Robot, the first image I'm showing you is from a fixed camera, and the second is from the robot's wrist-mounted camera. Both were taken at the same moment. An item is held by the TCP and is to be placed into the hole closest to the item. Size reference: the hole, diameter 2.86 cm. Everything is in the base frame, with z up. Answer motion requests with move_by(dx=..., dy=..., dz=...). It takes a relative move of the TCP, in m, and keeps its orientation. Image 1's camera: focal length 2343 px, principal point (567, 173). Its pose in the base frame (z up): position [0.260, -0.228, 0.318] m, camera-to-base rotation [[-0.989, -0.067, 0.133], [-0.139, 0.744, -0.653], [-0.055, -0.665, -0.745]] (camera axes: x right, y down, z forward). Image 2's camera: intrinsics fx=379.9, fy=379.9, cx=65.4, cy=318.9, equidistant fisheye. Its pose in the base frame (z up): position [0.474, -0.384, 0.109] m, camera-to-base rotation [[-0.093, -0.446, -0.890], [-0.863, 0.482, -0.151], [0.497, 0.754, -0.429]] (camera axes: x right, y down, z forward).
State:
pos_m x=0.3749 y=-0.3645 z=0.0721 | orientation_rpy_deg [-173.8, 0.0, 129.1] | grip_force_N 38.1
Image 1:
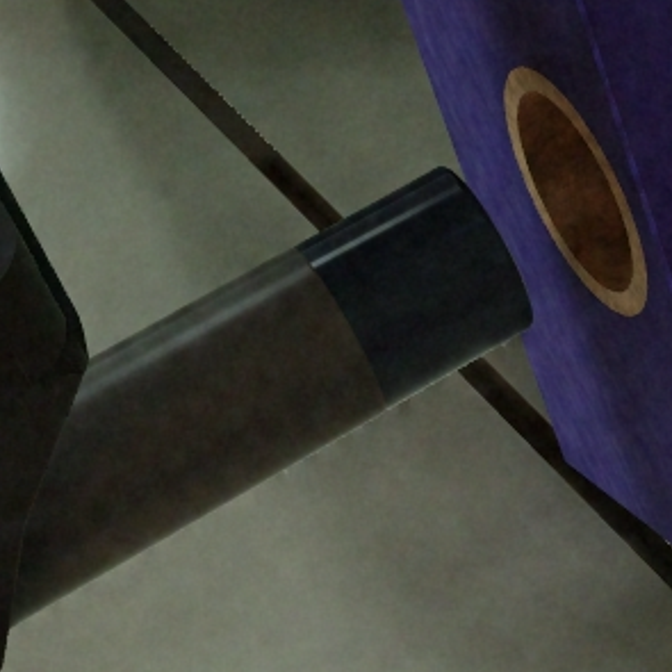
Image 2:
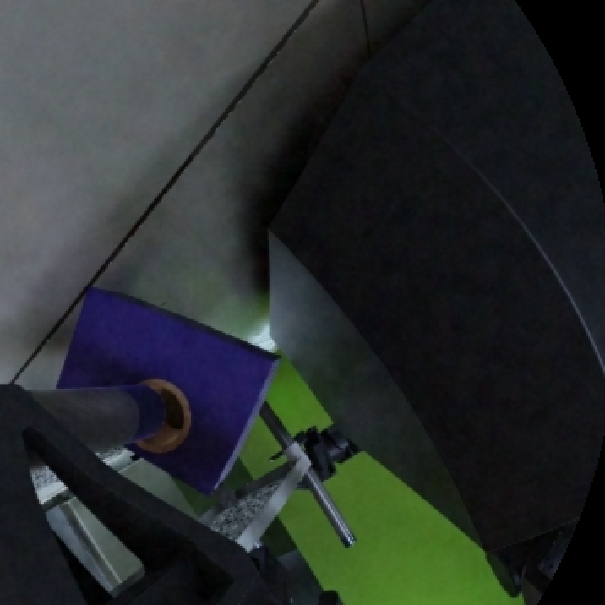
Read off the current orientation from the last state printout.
[-173.8, 0.0, 129.1]
